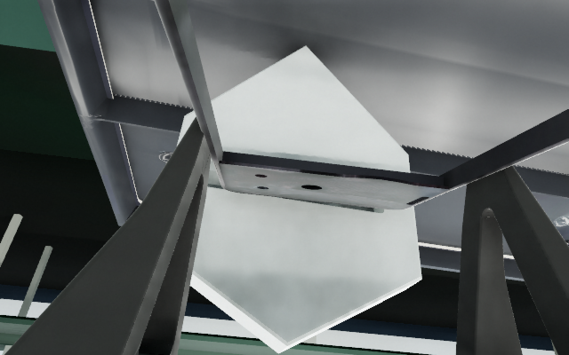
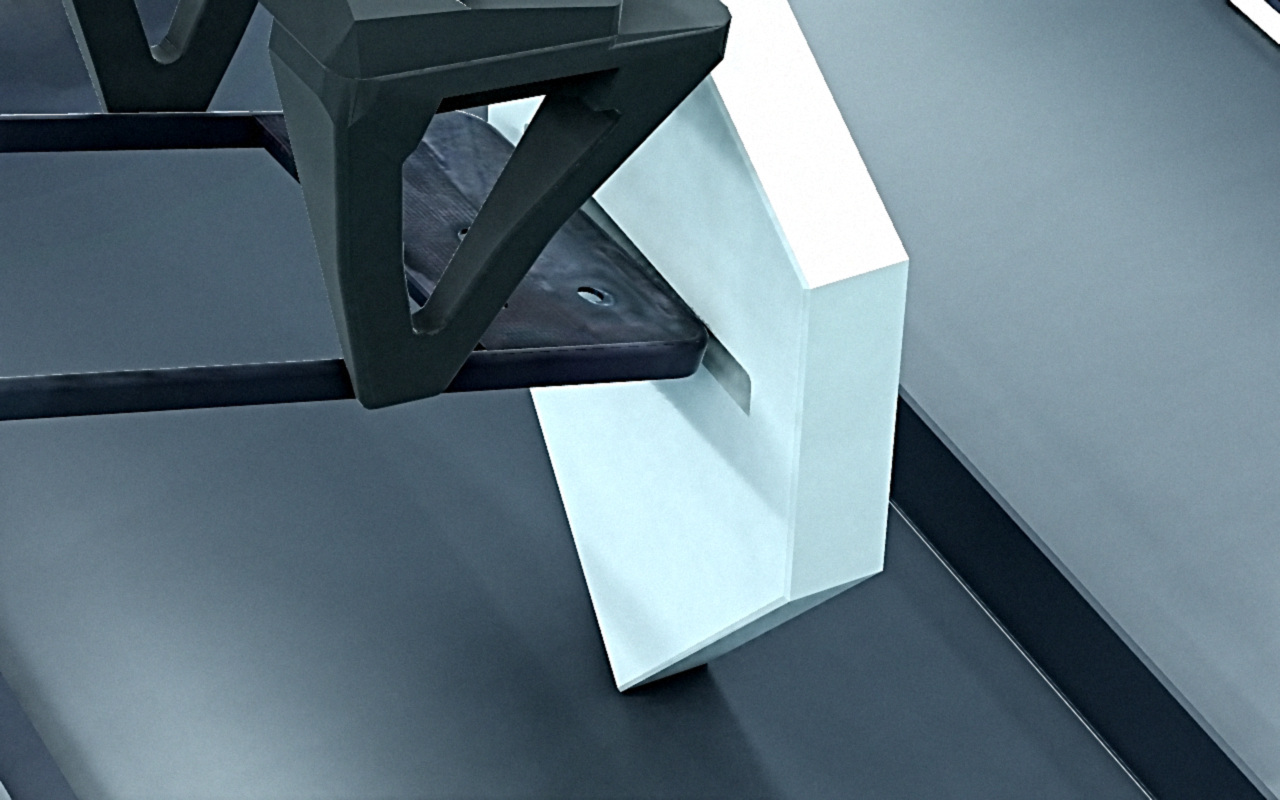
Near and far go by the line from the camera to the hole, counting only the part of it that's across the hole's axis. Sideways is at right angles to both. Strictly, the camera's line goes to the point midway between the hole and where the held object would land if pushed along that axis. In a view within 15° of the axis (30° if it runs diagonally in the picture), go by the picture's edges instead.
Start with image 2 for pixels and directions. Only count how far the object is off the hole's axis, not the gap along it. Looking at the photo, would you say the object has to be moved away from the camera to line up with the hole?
No
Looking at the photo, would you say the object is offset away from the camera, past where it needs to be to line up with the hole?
Yes
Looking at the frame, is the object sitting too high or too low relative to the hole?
Too high
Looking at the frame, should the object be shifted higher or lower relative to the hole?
Lower
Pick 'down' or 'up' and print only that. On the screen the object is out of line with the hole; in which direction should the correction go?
down
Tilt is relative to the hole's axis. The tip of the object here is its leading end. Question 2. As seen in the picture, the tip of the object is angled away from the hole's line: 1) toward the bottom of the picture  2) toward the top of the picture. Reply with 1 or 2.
1
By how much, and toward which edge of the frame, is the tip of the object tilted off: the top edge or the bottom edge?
11° toward the bottom edge
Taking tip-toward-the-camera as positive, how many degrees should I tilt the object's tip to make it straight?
16 degrees
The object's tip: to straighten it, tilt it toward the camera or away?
Toward, by 16°.
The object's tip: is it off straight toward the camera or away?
Away, by 16°.
